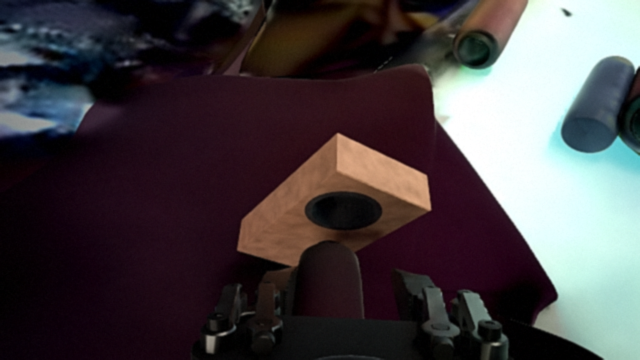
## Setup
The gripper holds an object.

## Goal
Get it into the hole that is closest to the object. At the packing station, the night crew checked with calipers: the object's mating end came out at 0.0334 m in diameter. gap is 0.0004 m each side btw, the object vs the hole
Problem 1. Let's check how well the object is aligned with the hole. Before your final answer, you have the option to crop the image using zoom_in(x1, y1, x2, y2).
zoom_in(240, 140, 460, 360)
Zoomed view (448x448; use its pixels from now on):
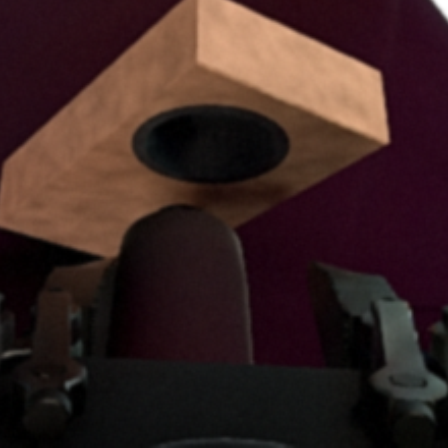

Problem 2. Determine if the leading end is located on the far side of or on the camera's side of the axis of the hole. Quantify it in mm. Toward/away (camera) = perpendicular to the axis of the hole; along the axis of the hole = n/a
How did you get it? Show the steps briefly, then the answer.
Leading end at (182, 225), hole at (210, 147)
Gap along the axis ≈ 12.5 mm
Pushed straight in, it lands at (183, 184)
Its miss has a component of 38.2 px away from the camera
Scale that way ≈ 1.78 px/mm
Offset = 38.2 / 1.78 = 21.5 mm
=> Far side, 21.5 mm

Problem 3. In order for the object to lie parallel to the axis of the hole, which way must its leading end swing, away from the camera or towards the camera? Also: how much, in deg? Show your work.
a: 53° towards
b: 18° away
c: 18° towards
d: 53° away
If it were straight, the object would be seen about 65° from end-on
It's seen about 47° from end-on
Its back end leans 65 - 47 = 18° towards the camera, so its leading end points away from the camera
=> c
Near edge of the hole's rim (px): (211, 112)
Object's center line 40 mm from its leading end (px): (177, 350)
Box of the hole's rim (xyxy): [145, 112, 276, 178]
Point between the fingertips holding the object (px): (214, 269)
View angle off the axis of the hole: 60°
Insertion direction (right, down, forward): [0.04, -0.83, 0.56]
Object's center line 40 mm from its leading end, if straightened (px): (178, 373)
